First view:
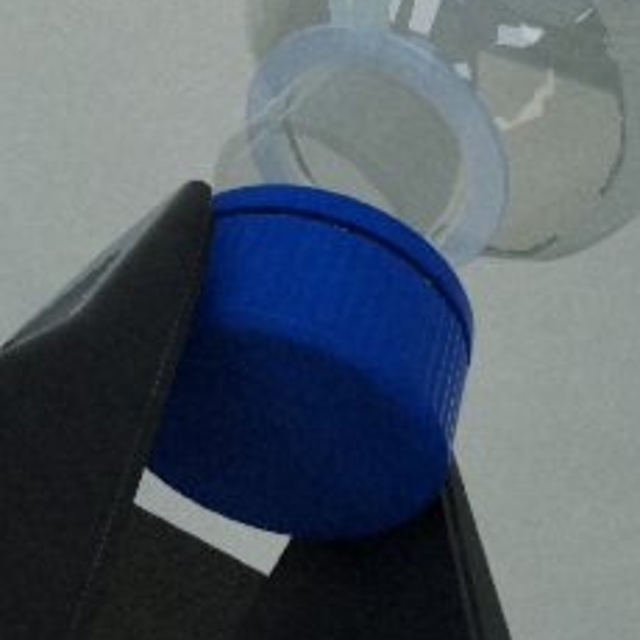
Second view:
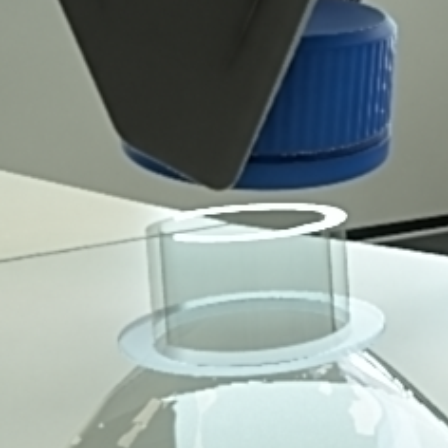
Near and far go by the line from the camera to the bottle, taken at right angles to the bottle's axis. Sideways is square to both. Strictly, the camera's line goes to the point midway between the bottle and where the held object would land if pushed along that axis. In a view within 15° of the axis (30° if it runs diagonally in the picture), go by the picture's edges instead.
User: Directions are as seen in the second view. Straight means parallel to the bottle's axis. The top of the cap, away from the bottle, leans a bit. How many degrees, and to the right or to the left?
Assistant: 5.0° to the right
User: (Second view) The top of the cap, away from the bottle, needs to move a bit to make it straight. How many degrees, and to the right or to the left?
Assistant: 5.0° to the left
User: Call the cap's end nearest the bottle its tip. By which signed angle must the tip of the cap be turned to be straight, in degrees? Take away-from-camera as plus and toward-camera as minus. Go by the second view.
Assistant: -14.6°
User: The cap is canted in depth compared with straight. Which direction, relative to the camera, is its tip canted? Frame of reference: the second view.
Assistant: Away from the camera
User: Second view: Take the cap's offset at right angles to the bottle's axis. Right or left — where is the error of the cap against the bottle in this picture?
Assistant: Right
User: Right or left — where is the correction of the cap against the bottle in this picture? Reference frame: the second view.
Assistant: Left
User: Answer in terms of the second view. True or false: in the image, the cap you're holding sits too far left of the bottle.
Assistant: False
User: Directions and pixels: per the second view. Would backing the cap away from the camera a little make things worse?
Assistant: No
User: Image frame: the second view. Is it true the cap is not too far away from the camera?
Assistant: Yes
